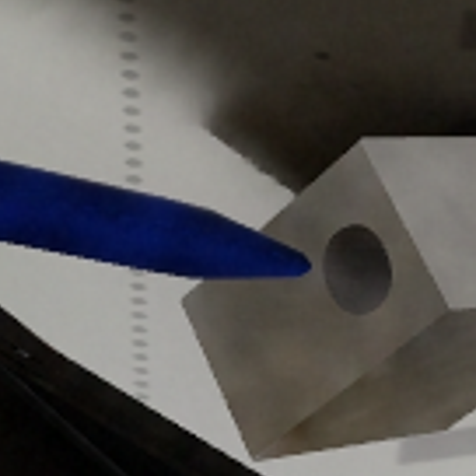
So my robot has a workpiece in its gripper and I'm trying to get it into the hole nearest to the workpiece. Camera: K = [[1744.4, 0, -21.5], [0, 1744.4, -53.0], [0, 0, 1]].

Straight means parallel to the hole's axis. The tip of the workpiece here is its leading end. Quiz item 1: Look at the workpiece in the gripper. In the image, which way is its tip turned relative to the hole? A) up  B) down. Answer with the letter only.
B
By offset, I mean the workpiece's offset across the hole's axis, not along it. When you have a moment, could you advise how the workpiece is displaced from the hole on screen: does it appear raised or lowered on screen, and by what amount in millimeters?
Raised, 1 mm
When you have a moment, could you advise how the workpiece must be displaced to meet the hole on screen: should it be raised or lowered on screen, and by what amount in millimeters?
Lowered, 1 mm
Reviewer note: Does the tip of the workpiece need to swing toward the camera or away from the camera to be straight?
The tip needs to swing 4° away from the camera.
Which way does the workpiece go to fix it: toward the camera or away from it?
Away from the camera, 2 mm.
